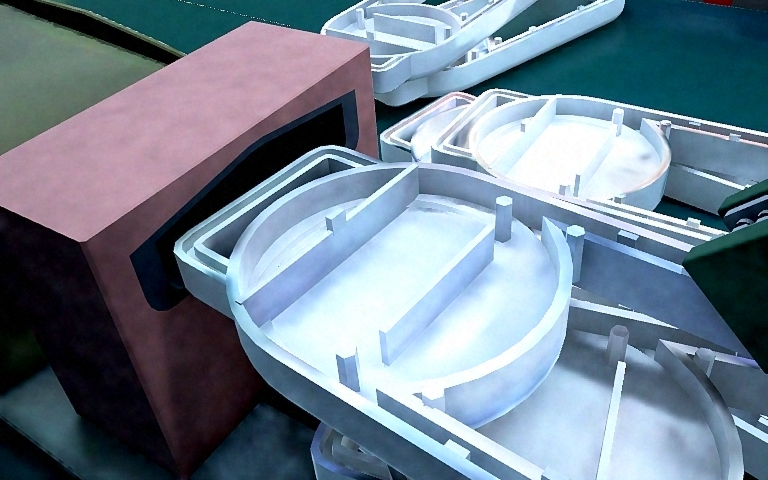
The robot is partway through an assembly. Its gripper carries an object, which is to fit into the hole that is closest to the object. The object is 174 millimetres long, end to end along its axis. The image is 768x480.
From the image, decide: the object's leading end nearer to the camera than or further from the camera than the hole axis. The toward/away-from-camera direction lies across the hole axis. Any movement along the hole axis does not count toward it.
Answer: Nearer

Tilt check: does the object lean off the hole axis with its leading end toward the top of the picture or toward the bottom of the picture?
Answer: Up

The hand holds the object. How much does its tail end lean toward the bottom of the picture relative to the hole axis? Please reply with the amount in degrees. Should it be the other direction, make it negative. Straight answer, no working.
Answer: 4

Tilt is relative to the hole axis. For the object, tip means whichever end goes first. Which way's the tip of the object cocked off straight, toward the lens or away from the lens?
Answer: Away

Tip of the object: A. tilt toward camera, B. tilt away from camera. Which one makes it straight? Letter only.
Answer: A

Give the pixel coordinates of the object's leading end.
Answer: [255, 208]

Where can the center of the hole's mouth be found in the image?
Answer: [264, 184]

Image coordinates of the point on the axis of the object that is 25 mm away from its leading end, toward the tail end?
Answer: [340, 248]

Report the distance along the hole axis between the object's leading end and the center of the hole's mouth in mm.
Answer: 5.7 mm

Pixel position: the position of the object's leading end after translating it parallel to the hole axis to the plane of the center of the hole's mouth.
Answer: [236, 201]
